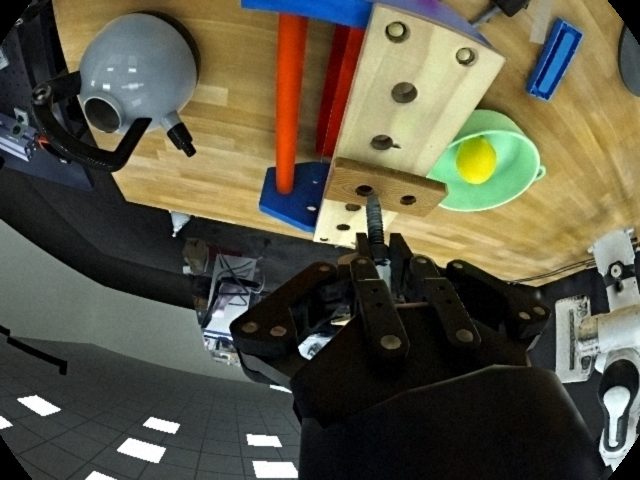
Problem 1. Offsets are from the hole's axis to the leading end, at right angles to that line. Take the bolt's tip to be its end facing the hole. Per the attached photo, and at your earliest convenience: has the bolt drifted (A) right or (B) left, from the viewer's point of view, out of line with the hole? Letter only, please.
A

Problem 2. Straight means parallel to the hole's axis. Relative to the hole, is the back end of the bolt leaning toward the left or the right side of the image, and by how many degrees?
Toward the right side, 3.2 degrees

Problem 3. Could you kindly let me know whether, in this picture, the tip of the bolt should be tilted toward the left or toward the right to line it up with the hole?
The tip should be tilted toward the right.

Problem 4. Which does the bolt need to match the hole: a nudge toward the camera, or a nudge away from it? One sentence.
It needs a nudge toward the camera.
